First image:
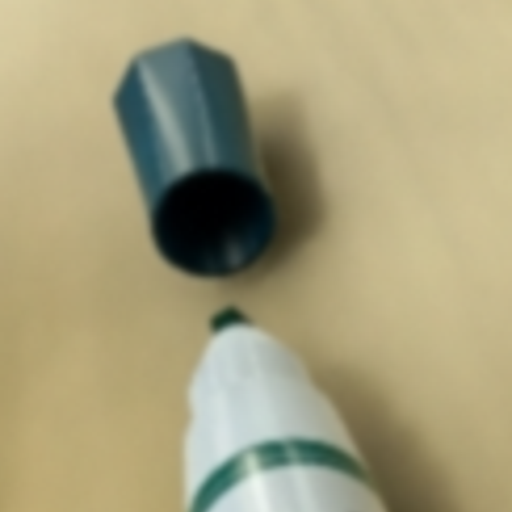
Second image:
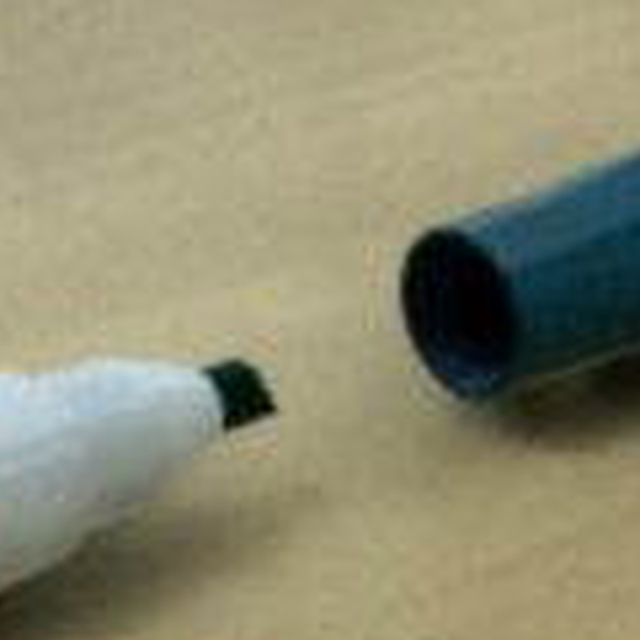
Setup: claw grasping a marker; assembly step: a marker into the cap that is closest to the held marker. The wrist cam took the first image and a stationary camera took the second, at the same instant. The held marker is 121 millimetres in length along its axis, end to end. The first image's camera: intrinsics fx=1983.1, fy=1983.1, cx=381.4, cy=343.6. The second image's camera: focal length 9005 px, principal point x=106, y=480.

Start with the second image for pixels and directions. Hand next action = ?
It's lined up and straight, so guide it straight in.
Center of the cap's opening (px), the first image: x=213, y=222
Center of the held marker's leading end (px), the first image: x=234, y=321
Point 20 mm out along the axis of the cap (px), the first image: x=237, y=309
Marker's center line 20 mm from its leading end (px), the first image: x=261, y=422
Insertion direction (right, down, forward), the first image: [-0.20, -0.51, 0.84]
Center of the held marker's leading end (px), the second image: x=268, y=392
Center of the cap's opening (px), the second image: x=460, y=314
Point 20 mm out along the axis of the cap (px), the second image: x=272, y=381
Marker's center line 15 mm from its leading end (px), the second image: x=124, y=443
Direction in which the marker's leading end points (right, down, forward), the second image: [0.76, -0.27, 0.60]
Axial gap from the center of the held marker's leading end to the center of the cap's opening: 19.3 mm
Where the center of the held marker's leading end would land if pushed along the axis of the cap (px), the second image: x=449, y=327
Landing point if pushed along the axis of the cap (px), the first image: x=211, y=238
